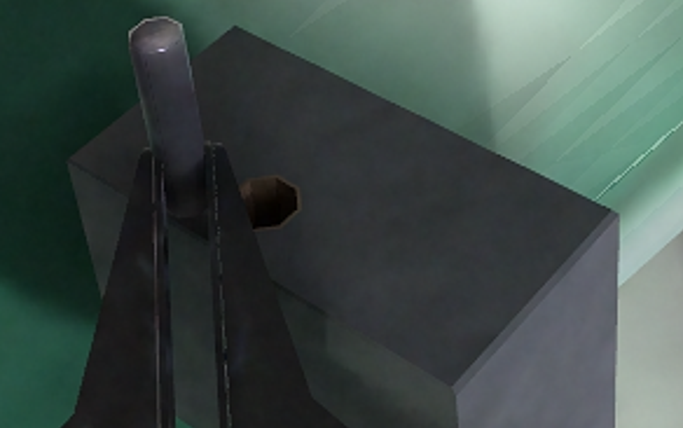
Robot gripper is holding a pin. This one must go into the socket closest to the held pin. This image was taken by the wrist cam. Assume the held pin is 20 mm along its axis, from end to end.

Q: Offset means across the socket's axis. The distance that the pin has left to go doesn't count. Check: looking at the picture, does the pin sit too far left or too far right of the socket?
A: Too far left

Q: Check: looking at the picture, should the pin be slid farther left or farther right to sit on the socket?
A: Farther right

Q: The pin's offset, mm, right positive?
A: -7 mm

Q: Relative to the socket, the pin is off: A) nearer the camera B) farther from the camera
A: A

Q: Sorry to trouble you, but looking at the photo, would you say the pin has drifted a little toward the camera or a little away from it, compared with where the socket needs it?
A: toward
